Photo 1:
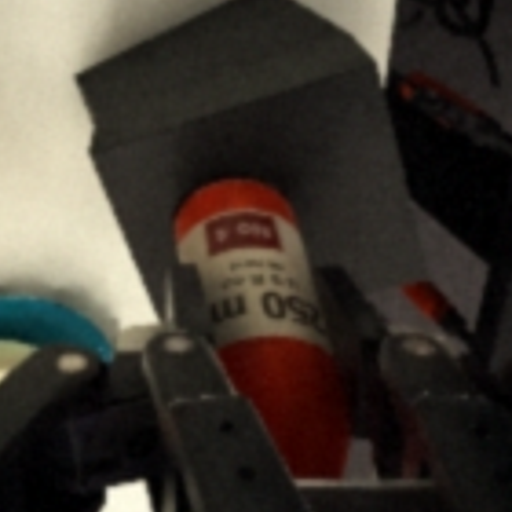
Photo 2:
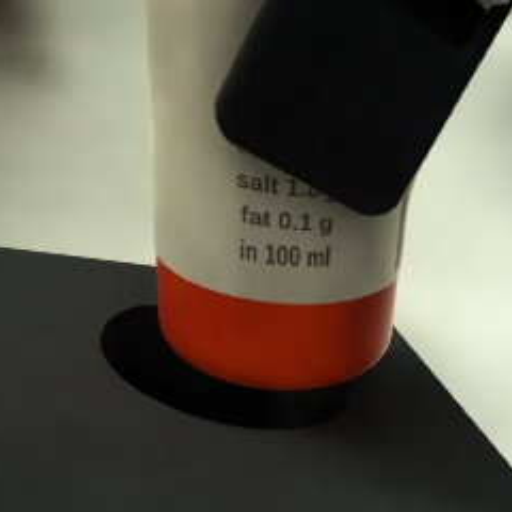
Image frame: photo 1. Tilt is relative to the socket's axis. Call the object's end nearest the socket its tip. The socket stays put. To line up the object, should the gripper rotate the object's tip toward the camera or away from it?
Rotate the tip 12° away from the camera.
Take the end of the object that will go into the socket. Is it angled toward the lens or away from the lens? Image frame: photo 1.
Toward the lens
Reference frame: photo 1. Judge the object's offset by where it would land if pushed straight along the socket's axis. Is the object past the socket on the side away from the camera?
No
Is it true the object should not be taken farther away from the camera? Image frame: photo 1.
No
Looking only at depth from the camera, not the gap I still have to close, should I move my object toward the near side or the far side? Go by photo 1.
Toward the far side.
